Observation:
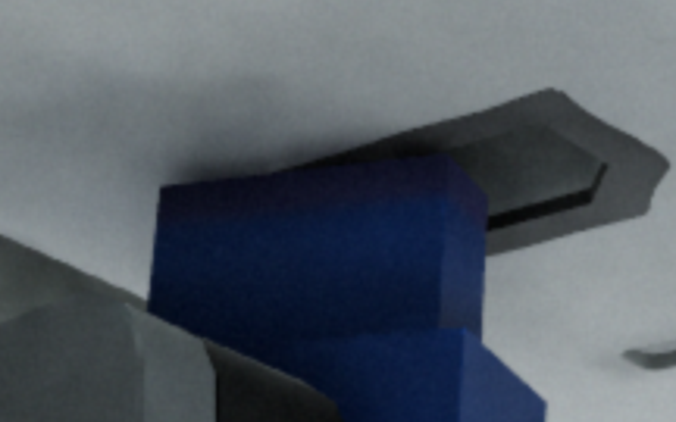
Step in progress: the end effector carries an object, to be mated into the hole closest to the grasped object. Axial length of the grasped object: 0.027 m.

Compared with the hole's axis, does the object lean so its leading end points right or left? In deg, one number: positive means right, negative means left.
1
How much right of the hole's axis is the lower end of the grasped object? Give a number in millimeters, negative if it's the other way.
-6.7
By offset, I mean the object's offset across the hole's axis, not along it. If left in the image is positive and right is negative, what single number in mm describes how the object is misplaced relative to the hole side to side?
+6.7 mm
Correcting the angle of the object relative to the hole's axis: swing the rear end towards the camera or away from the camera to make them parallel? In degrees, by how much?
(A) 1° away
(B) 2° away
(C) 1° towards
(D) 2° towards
D
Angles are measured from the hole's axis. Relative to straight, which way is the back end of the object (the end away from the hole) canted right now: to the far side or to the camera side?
Far side
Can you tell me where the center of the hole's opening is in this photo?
(453, 195)
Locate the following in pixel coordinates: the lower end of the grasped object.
(330, 197)
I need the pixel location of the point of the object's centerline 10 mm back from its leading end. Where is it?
(317, 373)
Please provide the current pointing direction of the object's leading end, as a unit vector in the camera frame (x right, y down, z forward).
[0.06, -0.90, 0.43]
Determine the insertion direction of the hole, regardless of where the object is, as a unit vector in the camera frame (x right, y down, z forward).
[0.03, -0.89, 0.45]
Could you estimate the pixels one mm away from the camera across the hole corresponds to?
7.6
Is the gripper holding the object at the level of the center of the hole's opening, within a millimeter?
Yes
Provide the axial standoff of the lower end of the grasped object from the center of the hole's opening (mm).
0.6
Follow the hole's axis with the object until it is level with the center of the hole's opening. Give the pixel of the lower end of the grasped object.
(330, 188)
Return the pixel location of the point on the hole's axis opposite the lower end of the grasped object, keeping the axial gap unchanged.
(453, 205)
